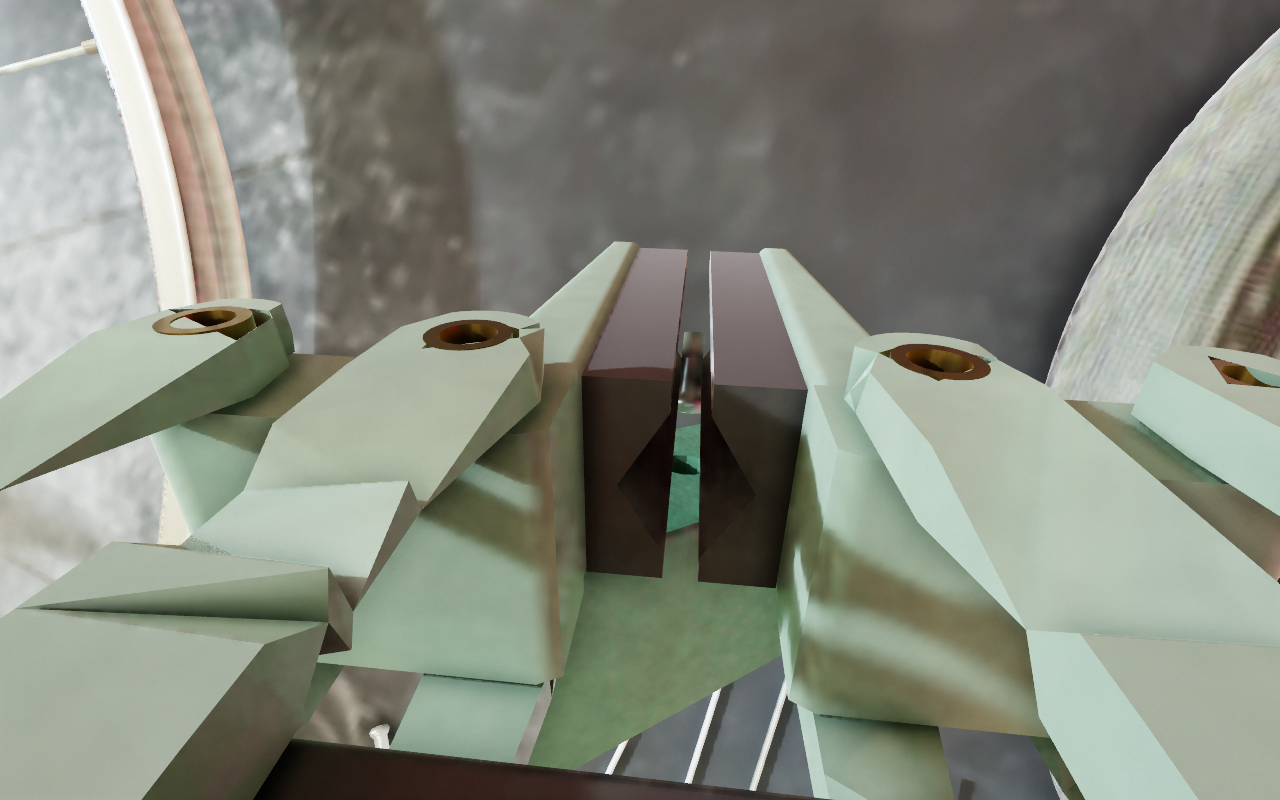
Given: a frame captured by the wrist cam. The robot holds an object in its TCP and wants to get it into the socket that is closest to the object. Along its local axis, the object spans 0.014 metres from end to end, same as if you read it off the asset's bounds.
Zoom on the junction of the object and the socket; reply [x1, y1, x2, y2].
[560, 330, 760, 530]
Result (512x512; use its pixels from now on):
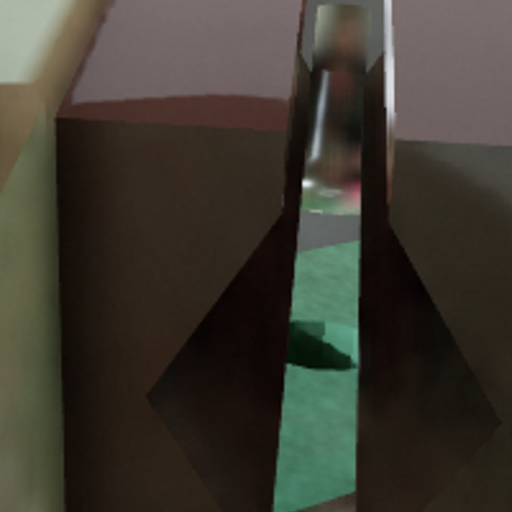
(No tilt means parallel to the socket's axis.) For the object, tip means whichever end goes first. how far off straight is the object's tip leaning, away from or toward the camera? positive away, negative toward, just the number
-21°
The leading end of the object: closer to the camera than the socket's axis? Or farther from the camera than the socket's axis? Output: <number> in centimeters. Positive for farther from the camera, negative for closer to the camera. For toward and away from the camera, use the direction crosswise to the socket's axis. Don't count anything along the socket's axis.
0.00
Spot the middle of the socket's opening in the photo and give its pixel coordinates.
(319, 344)
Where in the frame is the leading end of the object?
(327, 212)
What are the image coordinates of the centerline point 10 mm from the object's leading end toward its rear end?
(340, 61)
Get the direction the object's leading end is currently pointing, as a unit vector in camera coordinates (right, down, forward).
[-0.09, 0.99, -0.07]
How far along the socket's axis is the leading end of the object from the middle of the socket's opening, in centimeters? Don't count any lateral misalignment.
0.94 cm
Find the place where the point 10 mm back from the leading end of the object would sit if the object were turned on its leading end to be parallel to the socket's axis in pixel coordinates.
(341, 63)
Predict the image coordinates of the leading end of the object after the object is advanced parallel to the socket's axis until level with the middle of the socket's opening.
(315, 344)
